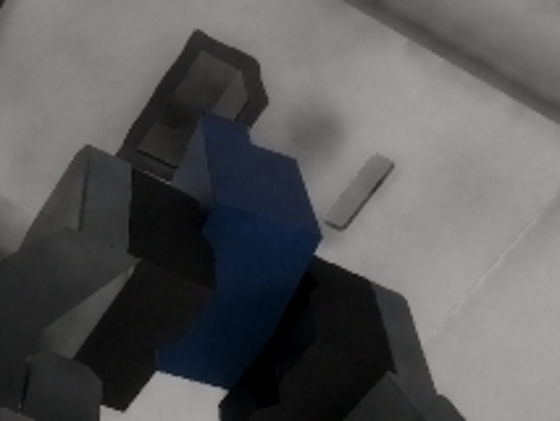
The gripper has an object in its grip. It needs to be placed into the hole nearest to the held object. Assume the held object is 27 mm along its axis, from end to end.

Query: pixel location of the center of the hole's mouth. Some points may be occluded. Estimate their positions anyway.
(197, 117)

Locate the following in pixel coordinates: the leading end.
(206, 176)

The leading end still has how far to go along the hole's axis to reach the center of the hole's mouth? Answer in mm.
15.7 mm

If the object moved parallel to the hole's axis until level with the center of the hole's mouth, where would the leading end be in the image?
(201, 116)

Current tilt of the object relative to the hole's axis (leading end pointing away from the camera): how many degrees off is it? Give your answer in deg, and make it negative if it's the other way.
+3

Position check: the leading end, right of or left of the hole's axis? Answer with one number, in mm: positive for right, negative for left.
+0.5

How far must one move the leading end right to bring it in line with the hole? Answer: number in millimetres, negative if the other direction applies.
-0.5
